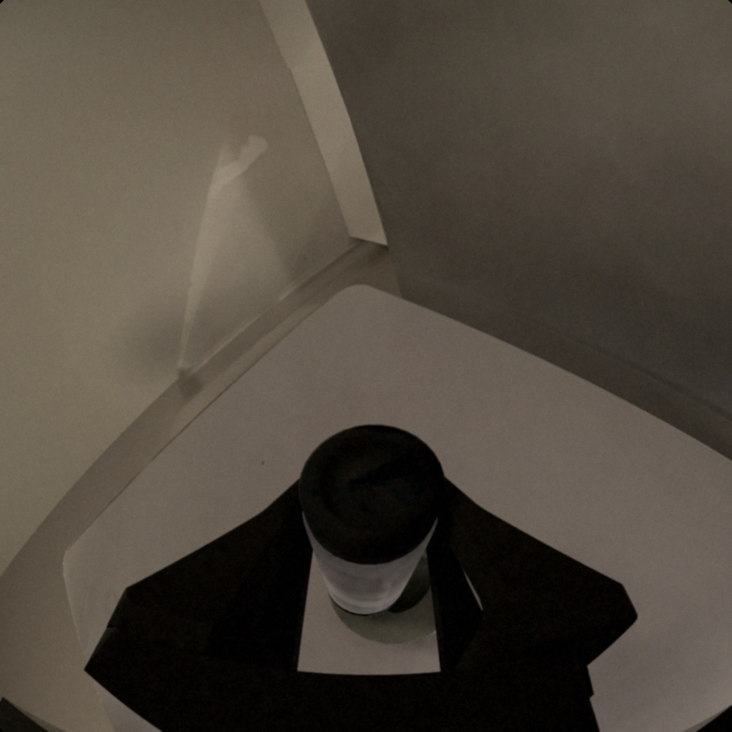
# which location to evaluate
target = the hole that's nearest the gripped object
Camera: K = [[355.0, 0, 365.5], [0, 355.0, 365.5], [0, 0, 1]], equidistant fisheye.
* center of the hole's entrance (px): (392, 577)
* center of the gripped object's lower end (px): (365, 580)
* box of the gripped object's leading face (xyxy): [326, 545, 403, 616]
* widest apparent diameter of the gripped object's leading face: 77 px
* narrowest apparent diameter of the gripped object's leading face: 70 px
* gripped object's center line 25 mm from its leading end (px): (363, 572)
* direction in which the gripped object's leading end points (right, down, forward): [0.02, 0.71, 0.71]
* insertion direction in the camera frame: [0.29, 0.64, 0.72]
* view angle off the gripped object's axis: 10°

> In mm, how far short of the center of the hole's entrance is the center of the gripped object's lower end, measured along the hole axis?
Hard to tell when looking along the axis: about 0 to 19 mm. A look from the side would help.
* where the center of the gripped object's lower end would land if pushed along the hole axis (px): (370, 582)
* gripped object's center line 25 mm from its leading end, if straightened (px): (350, 574)
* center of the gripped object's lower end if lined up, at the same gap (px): (388, 575)

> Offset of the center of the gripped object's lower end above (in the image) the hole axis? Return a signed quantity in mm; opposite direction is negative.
-8.2

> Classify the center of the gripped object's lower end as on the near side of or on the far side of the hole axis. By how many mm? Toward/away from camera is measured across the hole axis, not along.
10.8 mm to the far side

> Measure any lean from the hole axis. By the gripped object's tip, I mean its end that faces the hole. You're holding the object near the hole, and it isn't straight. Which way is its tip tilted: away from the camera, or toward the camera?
away

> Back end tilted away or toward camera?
toward

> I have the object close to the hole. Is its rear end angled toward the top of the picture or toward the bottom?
Top

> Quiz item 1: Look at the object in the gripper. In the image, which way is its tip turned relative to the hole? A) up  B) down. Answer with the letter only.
B
